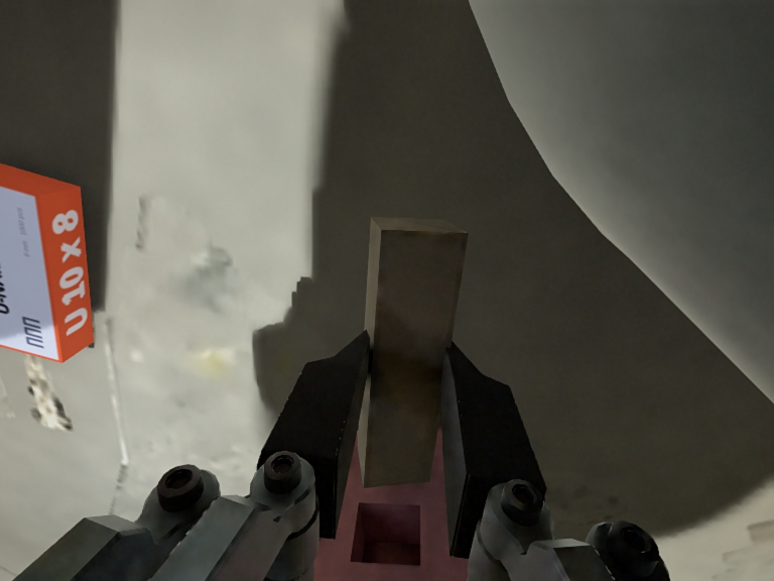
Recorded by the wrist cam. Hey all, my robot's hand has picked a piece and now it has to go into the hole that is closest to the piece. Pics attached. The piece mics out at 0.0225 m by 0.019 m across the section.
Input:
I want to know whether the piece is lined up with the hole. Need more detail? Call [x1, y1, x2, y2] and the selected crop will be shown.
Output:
[140, 121, 600, 581]
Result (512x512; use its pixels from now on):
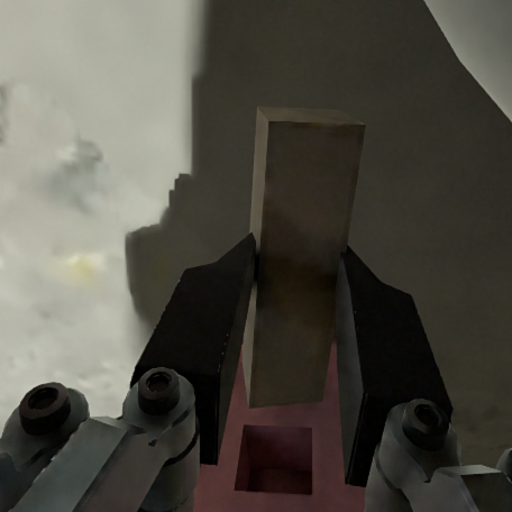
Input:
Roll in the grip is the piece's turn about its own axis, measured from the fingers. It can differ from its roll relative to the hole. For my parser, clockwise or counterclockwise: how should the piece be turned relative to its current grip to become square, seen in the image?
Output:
clockwise
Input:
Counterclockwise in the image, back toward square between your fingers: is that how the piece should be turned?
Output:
No
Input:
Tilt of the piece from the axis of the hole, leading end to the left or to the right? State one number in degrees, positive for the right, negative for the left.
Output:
-8
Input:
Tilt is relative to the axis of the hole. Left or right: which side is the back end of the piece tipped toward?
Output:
Right
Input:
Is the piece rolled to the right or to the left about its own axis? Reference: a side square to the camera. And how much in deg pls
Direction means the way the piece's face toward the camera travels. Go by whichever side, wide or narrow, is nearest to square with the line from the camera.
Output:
Right, 15°
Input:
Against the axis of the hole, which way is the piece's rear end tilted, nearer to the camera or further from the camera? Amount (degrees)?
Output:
Further, 6°
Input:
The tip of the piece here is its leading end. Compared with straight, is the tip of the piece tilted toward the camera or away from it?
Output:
The tip is tilted 6° toward the camera.
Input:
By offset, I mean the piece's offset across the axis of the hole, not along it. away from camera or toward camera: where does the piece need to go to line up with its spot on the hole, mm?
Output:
toward camera, 3.0 mm
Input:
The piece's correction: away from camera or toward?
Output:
Toward the camera.
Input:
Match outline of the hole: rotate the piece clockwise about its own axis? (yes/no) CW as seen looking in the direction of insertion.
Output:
Yes
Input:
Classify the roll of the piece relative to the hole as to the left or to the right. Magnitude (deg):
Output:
Right, 14°
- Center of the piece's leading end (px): (280, 380)
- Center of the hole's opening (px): (275, 457)
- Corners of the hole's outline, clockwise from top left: (243, 424), (312, 427), (312, 495), (233, 490)
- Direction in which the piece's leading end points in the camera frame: [-0.08, 0.93, 0.35]
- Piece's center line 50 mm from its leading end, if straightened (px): (270, 250)
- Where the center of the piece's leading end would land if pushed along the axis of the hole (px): (285, 447)
